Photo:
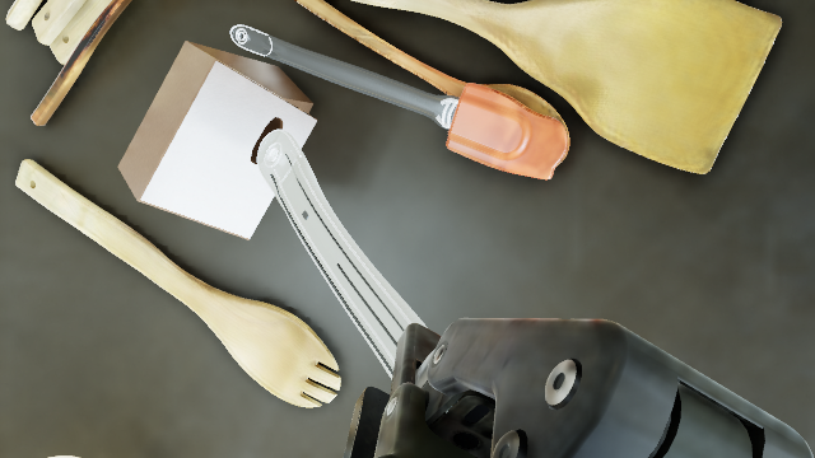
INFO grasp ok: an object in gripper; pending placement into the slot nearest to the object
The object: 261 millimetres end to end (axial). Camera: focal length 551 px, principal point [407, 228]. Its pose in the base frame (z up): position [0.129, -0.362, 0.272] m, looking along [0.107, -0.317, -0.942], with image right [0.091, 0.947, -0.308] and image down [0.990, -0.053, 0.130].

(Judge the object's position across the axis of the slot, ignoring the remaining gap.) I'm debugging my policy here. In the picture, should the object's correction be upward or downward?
Downward
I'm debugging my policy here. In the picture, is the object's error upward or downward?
Upward
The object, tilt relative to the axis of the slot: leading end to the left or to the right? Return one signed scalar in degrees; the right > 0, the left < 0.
5.2
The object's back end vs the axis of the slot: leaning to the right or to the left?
Left
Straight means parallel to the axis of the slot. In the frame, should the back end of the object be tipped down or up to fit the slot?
up
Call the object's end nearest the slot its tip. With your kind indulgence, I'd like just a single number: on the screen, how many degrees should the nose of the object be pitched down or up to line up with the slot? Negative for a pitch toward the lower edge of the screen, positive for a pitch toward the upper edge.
-10.3°
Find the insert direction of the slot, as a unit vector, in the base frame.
[-0.39, -0.74, -0.55]
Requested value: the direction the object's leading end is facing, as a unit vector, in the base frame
[-0.56, -0.63, -0.54]
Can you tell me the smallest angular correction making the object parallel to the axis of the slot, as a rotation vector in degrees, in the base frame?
[-3, -6, 10]
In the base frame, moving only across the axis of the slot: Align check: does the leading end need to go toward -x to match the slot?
No
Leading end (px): [266, 140]
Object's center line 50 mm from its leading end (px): [304, 198]
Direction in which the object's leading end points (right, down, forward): [-0.48, -0.59, 0.65]
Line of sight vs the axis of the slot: 27.9°
